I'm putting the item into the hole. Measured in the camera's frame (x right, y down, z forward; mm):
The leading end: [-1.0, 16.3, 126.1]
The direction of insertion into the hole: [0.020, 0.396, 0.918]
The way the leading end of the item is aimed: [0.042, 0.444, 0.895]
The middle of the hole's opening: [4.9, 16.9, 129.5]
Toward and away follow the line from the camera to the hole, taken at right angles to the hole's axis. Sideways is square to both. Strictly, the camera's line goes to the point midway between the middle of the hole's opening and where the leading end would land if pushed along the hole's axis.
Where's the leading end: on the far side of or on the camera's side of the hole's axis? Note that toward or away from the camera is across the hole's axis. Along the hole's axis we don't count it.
camera's side
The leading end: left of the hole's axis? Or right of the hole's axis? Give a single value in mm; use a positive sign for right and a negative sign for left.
-5.8
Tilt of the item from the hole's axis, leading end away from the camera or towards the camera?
towards
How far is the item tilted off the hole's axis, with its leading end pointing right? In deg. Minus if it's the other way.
1
